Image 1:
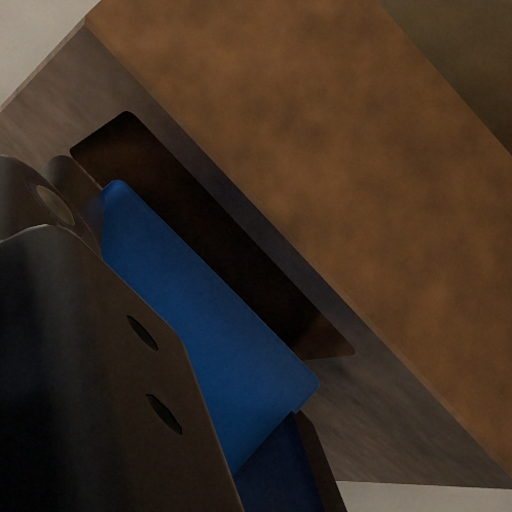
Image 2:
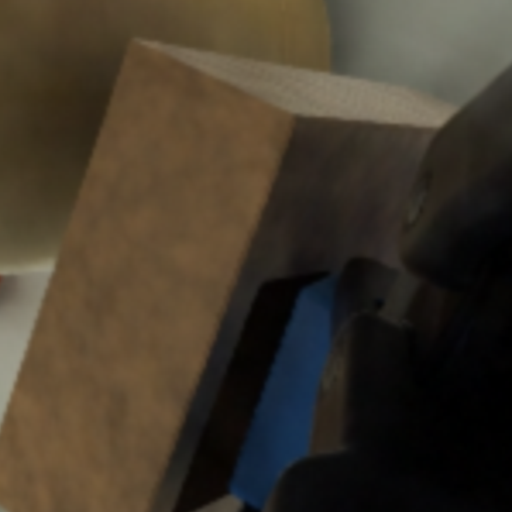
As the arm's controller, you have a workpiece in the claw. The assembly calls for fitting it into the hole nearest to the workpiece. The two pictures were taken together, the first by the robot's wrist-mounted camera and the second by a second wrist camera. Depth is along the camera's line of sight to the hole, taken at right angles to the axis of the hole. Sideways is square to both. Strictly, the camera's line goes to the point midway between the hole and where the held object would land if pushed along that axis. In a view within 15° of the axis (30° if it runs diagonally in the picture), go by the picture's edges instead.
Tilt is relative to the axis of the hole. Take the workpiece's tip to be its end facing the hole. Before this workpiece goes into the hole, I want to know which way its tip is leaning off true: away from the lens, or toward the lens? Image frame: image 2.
Toward the lens

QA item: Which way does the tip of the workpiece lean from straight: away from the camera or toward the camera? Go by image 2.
The tip leans 4.3° toward the camera.

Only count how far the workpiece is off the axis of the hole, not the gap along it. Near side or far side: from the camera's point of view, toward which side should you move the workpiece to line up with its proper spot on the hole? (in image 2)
Near side

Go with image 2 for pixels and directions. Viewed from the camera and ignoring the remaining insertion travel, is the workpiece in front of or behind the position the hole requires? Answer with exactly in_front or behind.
behind

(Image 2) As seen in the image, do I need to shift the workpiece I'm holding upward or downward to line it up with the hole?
downward
